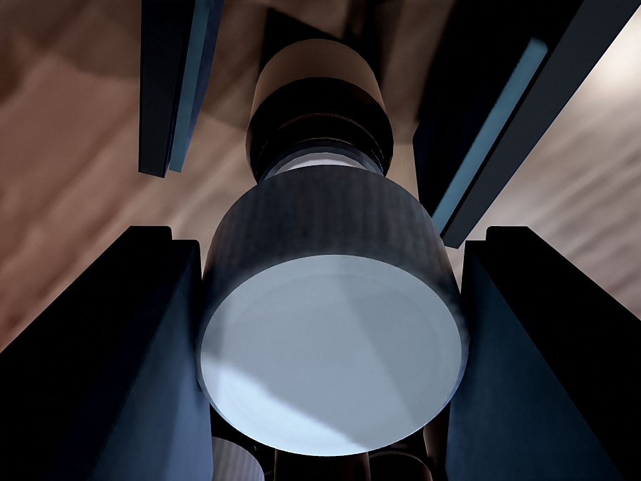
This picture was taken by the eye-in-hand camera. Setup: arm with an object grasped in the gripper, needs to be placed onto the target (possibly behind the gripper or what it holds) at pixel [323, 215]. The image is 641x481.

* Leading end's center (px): (326, 272)
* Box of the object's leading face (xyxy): [207, 163, 443, 363]
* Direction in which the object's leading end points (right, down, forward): [-0.02, -0.50, 0.86]
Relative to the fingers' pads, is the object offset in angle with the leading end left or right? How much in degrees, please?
0°
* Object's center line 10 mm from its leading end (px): (329, 326)
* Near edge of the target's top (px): (320, 158)
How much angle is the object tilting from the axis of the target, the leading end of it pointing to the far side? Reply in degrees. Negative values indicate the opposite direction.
1
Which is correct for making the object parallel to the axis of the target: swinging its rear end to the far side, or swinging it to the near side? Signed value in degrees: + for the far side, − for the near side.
1
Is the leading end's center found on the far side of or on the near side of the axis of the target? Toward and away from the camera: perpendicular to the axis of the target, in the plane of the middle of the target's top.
Near side
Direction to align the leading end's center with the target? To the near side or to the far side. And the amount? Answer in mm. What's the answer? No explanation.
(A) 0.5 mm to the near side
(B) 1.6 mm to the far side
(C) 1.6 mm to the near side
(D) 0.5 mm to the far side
B
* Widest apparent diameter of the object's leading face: 237 px
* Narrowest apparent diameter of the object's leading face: 199 px
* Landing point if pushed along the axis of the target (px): (322, 205)
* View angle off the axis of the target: 29°
